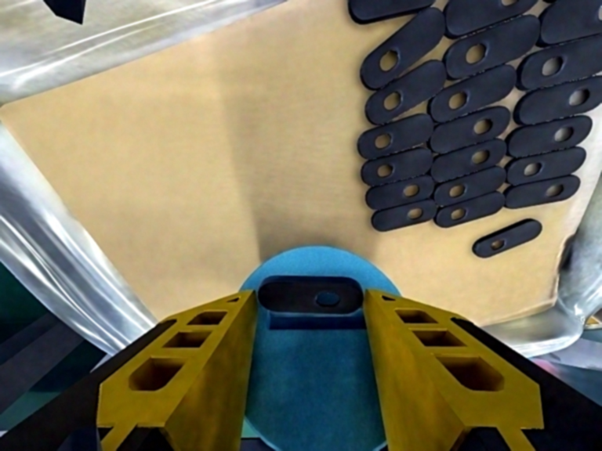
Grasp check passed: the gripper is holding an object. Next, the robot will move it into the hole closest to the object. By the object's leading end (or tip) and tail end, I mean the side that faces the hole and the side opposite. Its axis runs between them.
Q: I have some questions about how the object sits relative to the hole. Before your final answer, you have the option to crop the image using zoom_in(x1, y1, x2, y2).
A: zoom_in(220, 190, 450, 420)
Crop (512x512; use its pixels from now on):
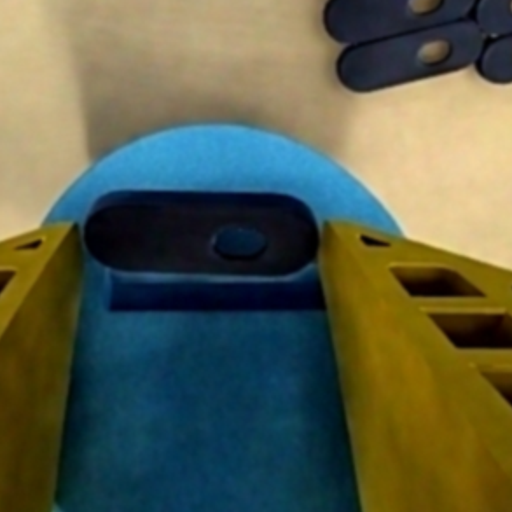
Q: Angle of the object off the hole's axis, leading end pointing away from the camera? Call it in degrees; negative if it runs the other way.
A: -21
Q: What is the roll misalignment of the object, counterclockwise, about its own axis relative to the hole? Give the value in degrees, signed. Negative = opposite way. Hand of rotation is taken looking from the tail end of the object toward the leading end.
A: -2
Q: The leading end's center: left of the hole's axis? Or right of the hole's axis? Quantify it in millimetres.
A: left, 4.7 mm
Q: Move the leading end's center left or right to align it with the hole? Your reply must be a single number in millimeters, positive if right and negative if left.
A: 4.7
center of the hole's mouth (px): (219, 286)
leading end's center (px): (199, 269)
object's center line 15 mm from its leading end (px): (199, 217)
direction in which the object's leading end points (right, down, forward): [0.02, 0.91, 0.42]
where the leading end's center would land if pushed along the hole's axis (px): (199, 285)
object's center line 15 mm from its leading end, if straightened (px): (199, 240)
